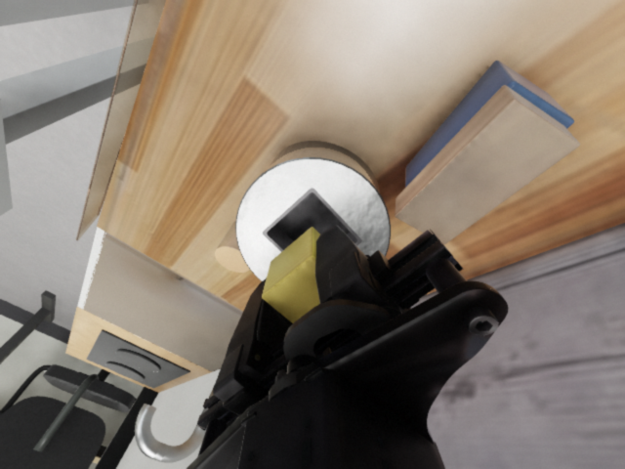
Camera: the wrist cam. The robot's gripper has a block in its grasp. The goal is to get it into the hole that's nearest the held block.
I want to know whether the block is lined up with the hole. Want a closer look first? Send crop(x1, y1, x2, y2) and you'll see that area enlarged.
crop(190, 130, 410, 350)
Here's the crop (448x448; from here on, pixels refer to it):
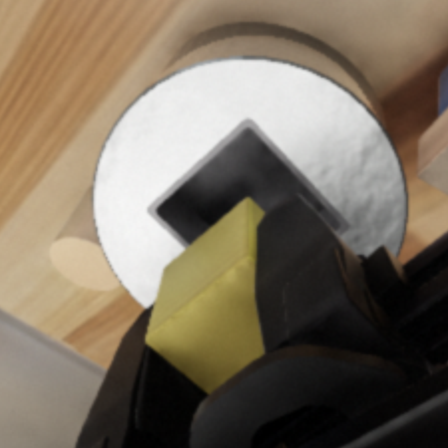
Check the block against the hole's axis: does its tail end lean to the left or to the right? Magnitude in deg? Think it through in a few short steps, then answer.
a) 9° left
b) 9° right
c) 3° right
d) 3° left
Leading end at x=247, y=272
20 mm back along its center line: x=247, y=322
If it were straight, that would be at x=241, y=320
The difference has a component of 5.9 px to the right
At about 4.9 px/mm, that's 5.9 / 4.9 = 1.2 mm
Its tail end leans asin(1.2 / 20) = 3° that way, so its leading end points to the left
Final answer: c
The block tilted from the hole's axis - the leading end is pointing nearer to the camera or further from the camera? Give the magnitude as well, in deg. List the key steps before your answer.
If it were straight, the block would be seen about 29° from end-on
It's seen about 30° from end-on
Its tail end leans 30 - 29 = 1° further from the camera, so its leading end points nearer to the camera
Final answer: 1° nearer
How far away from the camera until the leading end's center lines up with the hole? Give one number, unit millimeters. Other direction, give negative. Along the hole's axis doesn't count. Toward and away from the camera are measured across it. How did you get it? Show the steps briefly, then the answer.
Leading end at x=247, y=272, hole at x=247, y=218
Gap along the axis ≈ 2.5 mm
Pushed straight in, it lands at x=248, y=267
Its miss has a component of 48.9 px further from the camera
Scale that way ≈ 3.82 px/mm
Offset = 48.9 / 3.82 = 12.8 mm
Final answer: -12.8
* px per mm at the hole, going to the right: 4.3
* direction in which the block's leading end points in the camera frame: [0.00, -0.41, 0.91]
